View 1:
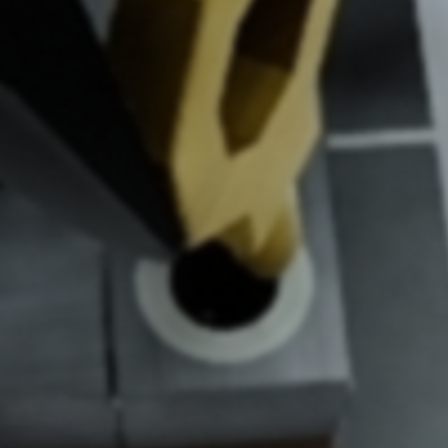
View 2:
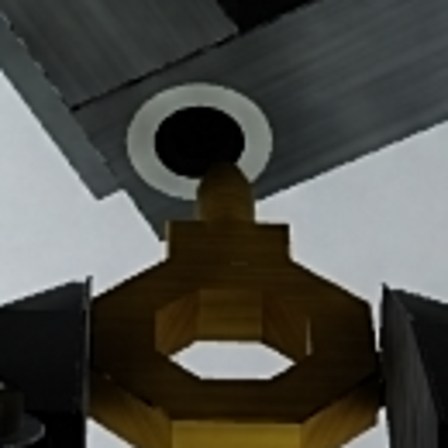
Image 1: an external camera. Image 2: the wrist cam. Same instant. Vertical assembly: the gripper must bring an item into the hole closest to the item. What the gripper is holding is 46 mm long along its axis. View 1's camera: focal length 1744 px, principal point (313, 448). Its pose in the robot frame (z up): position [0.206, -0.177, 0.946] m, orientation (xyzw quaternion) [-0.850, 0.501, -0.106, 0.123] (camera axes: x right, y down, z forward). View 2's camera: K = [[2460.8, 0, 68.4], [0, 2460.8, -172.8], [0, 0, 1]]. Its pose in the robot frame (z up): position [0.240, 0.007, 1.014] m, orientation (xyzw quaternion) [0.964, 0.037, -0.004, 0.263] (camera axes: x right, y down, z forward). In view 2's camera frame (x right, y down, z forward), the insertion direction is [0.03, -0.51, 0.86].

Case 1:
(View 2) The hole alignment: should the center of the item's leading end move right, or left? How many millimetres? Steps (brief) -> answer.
Leading end at (224, 174), hole at (199, 142)
Gap along the axis ≈ 1.6 mm
Pushed straight in, it lands at (223, 165)
Its miss has a component of 23.5 px right
Scale that way ≈ 9.65 px/mm
Offset = 23.5 / 9.65 = 2.4 mm
=> Left, 2.4 mm
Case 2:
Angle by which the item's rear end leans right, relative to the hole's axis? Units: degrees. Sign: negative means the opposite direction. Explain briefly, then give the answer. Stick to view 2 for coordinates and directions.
Leading end at (224, 174)
30 mm back along its center line: (231, 343)
If it were straight, that would be at (232, 377)
The difference has a component of 0.5 px left
At about 10.81 px/mm, that's 0.5 / 10.81 = 0.0 mm
Its rear end leans asin(0.0 / 30) = 0° that way
=> 0
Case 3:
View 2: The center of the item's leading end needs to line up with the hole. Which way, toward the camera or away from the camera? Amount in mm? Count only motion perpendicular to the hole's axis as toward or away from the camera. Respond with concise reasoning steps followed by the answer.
View 2: leading end at (224, 174), hole at (199, 142)
View 1: leading end at (269, 260), hole at (224, 279)
Let g be the gap along the axis, d the offset away from view 2's camera, and s the offset to the right in view 2
s ≈ 2.4 mm
In view 2 it looks 3.4 mm out along the axis: 0.61 g + 0.79 d - 0.01 s = 3.4
In view 1 it looks 3.7 mm across the axis (right is positive): 0.93 d + 0.36 s = 3.7
Solving: g = 1.7 mm, d = 3.0 mm
=> Toward, 3.0 mm
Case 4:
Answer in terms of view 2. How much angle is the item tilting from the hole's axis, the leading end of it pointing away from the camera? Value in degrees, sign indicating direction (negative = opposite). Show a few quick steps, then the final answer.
If it were straight, the item would be seen about 38° from end-on
It's seen about 31° from end-on
Its rear end leans 38 - 31 = 7° toward the camera, so its leading end points away from the camera
=> 7
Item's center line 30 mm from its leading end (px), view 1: (230, 58)
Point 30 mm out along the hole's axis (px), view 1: (228, 100)
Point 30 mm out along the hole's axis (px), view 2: (205, 341)
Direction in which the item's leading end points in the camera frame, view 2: [0.04, -0.39, 0.92]
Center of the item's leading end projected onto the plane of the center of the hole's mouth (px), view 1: (268, 267)
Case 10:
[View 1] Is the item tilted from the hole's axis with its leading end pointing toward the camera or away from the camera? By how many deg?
Toward, 2°
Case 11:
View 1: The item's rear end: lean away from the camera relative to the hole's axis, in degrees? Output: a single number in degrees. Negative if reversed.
2
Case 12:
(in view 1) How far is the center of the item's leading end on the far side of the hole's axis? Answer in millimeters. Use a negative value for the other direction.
1.3
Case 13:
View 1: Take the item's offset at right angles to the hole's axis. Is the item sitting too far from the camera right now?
Yes
